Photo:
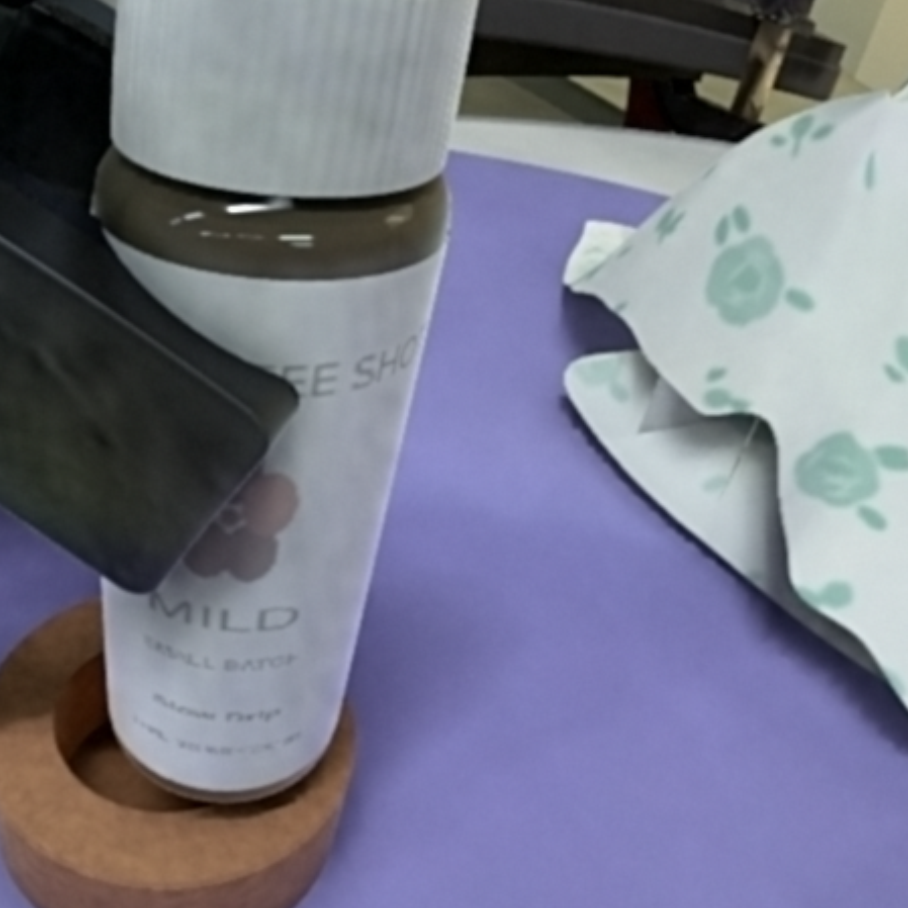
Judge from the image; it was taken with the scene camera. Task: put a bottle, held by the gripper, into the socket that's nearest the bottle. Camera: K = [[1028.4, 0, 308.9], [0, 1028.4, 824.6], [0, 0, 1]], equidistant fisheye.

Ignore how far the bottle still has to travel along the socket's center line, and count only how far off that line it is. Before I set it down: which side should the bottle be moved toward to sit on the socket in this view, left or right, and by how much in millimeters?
Left, 6.2 millimeters
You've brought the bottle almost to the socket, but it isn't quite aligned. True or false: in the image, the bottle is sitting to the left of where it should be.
False
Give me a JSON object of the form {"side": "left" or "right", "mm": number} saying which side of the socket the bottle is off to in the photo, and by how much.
{"side": "right", "mm": 6.2}
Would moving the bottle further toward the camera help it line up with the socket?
No
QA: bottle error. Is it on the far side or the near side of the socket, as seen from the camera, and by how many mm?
Near side, 2.7 mm
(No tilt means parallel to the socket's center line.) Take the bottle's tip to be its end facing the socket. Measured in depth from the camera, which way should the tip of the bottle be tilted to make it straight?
Toward the camera
